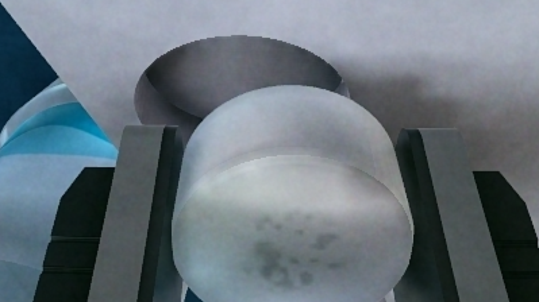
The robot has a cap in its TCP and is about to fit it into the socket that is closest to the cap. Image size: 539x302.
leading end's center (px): (288, 176)
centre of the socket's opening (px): (242, 110)
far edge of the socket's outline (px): (244, 167)
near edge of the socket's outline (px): (240, 35)
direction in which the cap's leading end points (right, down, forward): [0.02, -0.55, 0.83]
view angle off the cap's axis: 38 degrees
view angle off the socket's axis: 53 degrees
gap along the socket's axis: 12 mm
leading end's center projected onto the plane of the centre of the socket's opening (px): (287, 110)

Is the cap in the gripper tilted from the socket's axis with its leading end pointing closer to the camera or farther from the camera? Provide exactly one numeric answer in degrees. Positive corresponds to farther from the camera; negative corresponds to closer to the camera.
20
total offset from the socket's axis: 7 mm
